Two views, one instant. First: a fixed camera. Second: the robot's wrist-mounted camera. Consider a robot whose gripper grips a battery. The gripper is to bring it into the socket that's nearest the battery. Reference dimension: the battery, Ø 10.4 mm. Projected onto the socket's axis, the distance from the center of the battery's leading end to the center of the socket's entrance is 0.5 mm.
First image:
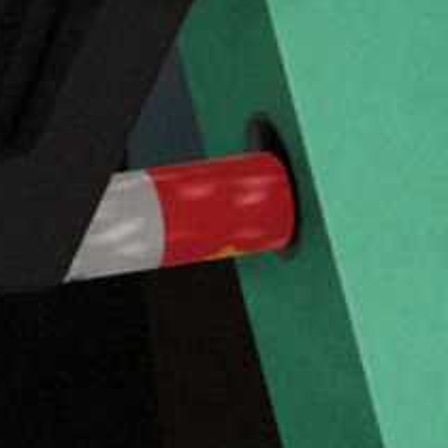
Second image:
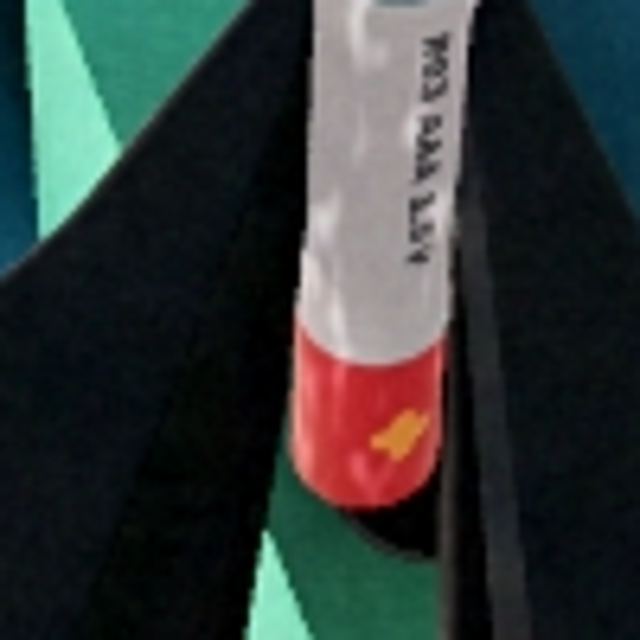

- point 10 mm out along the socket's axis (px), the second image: (447, 361)
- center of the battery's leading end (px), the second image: (364, 457)
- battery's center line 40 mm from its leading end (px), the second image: (394, 13)

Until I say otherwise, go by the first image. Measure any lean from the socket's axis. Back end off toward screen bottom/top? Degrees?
Toward screen top, 3°
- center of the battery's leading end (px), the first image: (287, 197)
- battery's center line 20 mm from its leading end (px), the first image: (107, 225)
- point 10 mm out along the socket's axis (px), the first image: (185, 204)
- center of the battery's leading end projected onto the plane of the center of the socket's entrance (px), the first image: (291, 196)

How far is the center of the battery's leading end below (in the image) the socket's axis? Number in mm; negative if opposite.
1.5

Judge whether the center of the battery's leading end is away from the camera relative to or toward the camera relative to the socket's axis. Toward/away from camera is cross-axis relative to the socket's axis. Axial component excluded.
toward
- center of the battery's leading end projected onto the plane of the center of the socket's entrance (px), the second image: (363, 463)
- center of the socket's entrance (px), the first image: (273, 186)
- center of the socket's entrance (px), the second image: (440, 465)

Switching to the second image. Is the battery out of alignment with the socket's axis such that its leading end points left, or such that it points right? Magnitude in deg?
left, 1 degree
